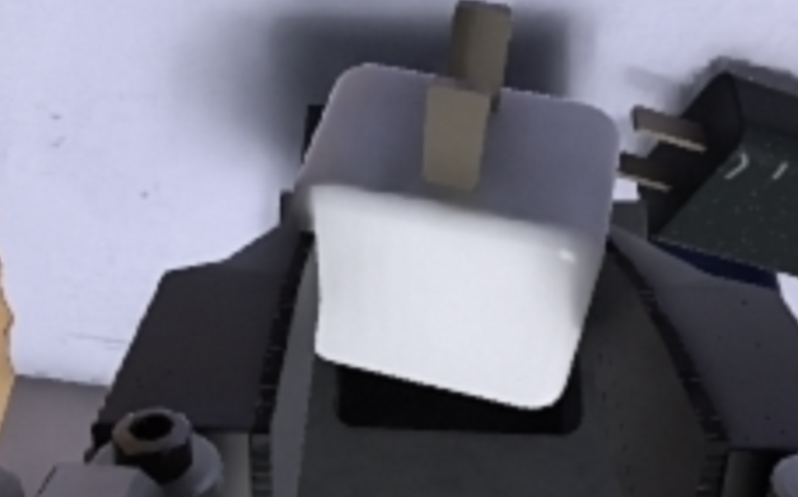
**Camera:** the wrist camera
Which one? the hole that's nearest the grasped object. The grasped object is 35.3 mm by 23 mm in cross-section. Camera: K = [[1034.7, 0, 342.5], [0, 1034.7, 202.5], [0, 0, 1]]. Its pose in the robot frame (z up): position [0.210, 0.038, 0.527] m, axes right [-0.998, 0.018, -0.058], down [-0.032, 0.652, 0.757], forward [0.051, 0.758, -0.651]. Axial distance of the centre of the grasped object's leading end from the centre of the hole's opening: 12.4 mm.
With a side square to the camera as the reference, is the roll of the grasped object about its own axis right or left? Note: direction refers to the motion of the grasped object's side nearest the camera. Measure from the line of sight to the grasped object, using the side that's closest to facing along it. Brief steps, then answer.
Across its leading end, its midline runs from [334, 298] to [555, 349]
Square to the camera, that would run from [331, 310] to [556, 336]
So it's rolled about 8° left
Final answer: Left
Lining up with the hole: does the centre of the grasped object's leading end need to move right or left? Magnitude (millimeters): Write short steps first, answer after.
Leading end at [443, 323], hole at [457, 350]
Gap along the axis ≈ 12.4 mm
Pushed straight in, it lands at [438, 345]
Its miss has a component of 19.0 px left
Scale that way ≈ 6.61 px/mm
Offset = 19.0 / 6.61 = 2.9 mm
Final answer: Right, 2.9 mm
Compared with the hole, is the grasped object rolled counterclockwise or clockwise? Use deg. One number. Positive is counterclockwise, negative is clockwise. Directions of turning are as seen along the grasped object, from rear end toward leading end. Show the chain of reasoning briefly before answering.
Across its leading end, its midline runs from [334, 298] to [555, 349]
Matched to the hole, that would run from [330, 319] to [556, 327]
So it's rolled about 13° clockwise
Final answer: -13
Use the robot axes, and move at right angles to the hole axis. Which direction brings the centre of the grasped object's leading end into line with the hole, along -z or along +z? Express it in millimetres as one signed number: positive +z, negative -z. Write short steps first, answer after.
Move right ≈ 2.9 mm, along [-1.00, -0.02, -0.05]
Move down in the image ≈ 0.7 mm, along [-0.05, 0.31, 0.95]
z: 2.9 × -0.05 + 0.7 × 0.95 = 0.5 mm
Final answer: 0.5
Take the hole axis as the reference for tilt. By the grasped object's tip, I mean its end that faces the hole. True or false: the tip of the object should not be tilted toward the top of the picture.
False
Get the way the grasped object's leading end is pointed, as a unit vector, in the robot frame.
[0.00, 1.00, -0.03]
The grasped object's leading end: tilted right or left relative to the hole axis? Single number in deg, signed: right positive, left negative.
-1
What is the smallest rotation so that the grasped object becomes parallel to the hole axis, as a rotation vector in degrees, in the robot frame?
[-17, 0, 0]
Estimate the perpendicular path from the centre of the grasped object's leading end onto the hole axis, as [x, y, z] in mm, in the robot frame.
[-2.9, 0.2, 0.6]
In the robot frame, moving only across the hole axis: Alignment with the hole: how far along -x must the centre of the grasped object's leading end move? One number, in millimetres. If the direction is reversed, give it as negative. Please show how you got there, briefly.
Move right ≈ 2.9 mm, along [-1.00, -0.02, -0.05]
Move down in the image ≈ 0.7 mm, along [-0.05, 0.31, 0.95]
x: 2.9 × -1.0 + 0.7 × -0.05 = -2.9 mm
Final answer: 2.9
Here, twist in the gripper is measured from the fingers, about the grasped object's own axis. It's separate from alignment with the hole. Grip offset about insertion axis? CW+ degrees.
+13°
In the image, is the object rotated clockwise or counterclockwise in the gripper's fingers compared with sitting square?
clockwise
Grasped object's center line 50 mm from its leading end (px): [470, 61]
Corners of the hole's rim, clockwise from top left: [340, 269], [577, 276], [584, 436], [332, 426]
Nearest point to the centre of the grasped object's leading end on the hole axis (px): [463, 328]
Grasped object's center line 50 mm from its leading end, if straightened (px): [470, 180]
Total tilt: 17 degrees
